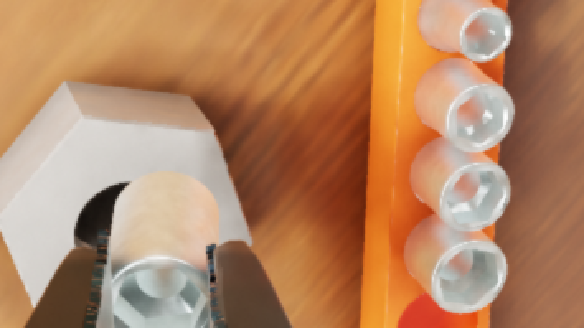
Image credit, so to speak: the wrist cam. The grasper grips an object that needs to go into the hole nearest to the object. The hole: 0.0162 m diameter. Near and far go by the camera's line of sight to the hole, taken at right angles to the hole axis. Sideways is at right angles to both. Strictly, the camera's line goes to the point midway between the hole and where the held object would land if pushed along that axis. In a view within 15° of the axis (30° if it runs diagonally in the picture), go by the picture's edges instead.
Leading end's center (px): [166, 214]
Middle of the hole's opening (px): [128, 233]
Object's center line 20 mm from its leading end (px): [162, 303]
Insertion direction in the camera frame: [-0.21, -0.39, 0.89]
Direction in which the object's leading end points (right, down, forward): [0.04, -0.53, 0.84]
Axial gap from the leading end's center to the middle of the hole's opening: 19.1 mm
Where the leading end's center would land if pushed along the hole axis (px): [136, 162]
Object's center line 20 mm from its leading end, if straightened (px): [204, 281]

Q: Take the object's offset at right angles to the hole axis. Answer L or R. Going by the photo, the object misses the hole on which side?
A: R

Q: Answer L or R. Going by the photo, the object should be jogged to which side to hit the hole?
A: L

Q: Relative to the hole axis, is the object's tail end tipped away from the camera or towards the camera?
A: Away

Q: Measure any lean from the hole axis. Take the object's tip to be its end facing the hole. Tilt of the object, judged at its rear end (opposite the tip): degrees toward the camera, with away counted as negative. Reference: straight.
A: -2°

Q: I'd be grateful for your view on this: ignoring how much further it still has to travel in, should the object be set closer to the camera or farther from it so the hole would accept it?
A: farther

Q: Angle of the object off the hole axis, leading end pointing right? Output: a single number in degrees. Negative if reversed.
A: 17
